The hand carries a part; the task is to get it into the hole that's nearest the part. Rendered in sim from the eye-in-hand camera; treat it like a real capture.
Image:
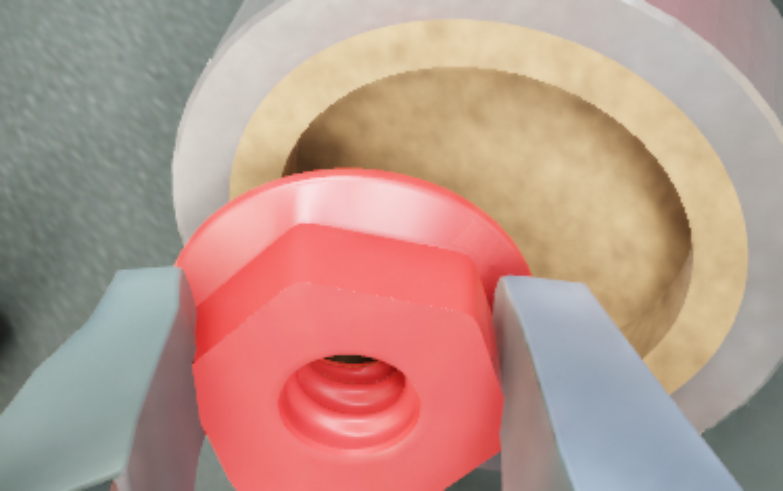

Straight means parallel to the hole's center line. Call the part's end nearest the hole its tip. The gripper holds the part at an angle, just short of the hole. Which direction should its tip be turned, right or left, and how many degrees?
Right, 12 degrees
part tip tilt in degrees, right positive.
-12
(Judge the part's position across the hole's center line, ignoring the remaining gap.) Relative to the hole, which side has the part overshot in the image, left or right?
Left
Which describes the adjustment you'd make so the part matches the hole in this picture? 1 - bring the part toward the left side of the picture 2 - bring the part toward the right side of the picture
2
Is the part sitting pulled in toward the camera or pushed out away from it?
Pushed out away from the camera, 8 mm.
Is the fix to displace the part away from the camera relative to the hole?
No
